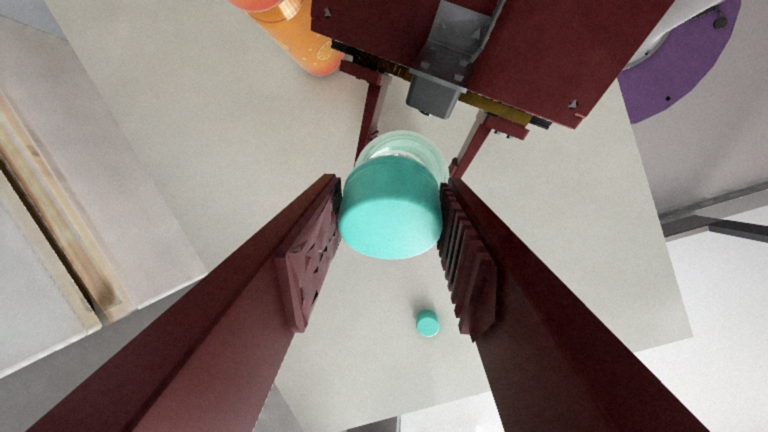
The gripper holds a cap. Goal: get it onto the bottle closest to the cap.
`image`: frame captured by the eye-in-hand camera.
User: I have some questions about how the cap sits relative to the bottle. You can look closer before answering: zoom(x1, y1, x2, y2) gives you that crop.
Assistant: zoom(320, 100, 480, 260)
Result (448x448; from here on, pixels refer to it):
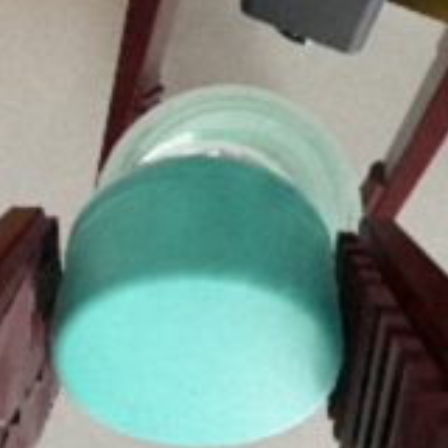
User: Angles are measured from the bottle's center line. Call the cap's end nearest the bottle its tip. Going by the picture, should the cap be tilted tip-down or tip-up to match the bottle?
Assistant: tip-down
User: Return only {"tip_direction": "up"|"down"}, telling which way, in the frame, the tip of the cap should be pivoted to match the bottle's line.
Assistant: {"tip_direction": "down"}
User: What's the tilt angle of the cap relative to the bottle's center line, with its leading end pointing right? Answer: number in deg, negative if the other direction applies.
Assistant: -2
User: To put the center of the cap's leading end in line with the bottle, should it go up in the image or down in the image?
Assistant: up
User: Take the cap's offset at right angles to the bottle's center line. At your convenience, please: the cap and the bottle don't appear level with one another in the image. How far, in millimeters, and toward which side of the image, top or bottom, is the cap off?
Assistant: Toward the bottom, 2 mm
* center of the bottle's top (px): (213, 239)
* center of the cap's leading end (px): (198, 267)
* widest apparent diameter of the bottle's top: 218 px
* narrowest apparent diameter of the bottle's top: 214 px
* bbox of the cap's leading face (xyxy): [67, 154, 331, 350]
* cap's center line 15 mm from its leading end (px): (195, 360)
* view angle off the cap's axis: 43 degrees
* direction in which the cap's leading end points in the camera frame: [0.05, -0.75, 0.66]
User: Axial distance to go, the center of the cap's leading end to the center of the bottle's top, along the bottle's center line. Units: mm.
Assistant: Unclear from nearly end-on: roughly 10 to 21 mm. A look from the side would settle it.
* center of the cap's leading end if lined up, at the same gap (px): (205, 249)
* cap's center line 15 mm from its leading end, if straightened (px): (187, 283)
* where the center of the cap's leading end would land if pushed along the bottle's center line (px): (208, 254)
